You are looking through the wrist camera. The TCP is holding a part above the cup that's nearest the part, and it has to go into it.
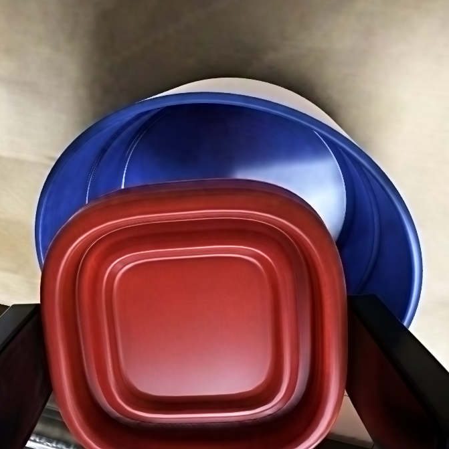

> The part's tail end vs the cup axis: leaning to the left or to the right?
Right
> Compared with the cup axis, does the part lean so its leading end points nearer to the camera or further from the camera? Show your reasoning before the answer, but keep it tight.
If it were straight, the part would be seen about 47° from end-on
It's seen about 28° from end-on
Its tail end leans 47 - 28 = 19° nearer to the camera, so its leading end points further from the camera
Answer: Further
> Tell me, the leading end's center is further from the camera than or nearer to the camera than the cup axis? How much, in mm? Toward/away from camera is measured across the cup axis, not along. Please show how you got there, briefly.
Leading end at [200, 322], cup at [209, 285]
Gap along the axis ≈ 14.9 mm
Pushed straight in, it lands at [209, 282]
Its miss has a component of 3.2 px nearer to the camera
Scale that way ≈ 2.74 px/mm
Offset = 3.2 / 2.74 = 1.2 mm
Answer: Nearer, 1.2 mm
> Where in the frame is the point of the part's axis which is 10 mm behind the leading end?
[198, 345]
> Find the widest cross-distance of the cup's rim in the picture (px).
377 px
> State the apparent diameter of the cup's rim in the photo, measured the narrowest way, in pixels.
293 px
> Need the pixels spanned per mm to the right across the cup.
3.6
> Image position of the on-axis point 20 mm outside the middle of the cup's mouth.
[195, 341]
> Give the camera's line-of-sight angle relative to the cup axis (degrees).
41°
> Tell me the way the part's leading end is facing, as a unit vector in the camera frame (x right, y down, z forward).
[0.05, -0.16, 0.99]
